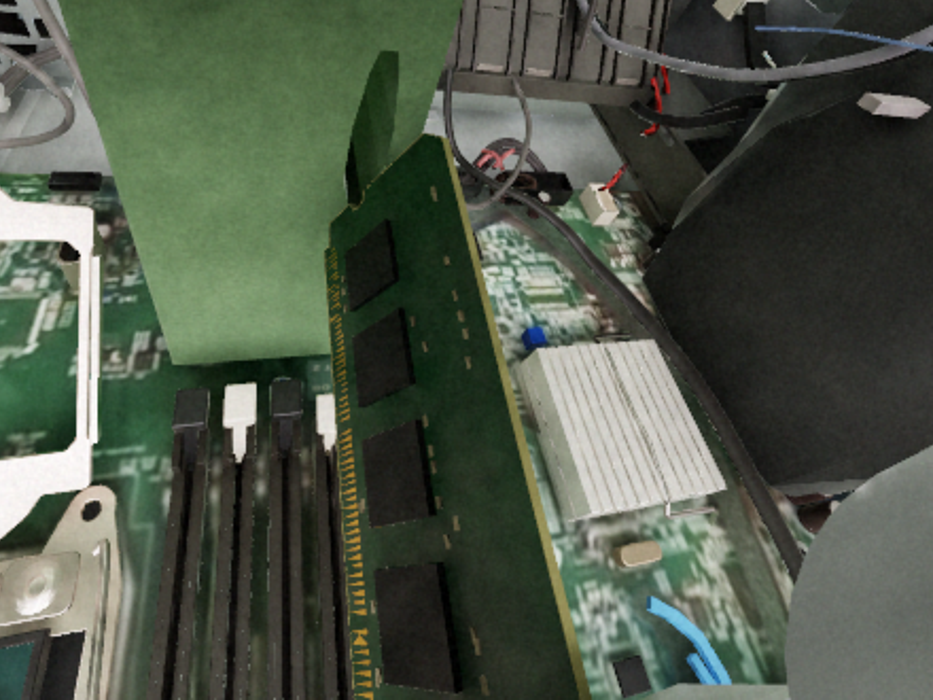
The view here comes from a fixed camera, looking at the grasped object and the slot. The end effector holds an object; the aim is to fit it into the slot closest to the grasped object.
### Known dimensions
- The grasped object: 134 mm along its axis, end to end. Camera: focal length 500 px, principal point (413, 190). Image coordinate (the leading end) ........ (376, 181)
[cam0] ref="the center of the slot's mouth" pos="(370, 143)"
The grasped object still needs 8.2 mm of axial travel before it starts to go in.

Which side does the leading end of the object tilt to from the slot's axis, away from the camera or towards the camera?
Towards
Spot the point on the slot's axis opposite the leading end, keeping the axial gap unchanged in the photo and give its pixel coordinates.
(376, 180)
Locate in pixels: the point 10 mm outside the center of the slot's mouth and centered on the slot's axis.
(378, 189)
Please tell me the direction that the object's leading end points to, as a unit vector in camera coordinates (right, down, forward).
[-0.16, -0.82, 0.55]
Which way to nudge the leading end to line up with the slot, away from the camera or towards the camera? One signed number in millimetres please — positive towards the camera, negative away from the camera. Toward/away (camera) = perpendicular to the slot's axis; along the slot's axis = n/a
0
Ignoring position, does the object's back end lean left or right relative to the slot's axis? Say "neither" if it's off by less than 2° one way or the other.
neither
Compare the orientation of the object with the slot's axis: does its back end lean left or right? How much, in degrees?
Left, 1°
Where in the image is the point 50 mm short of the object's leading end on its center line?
(436, 593)
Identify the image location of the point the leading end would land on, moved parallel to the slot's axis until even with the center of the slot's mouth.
(370, 144)
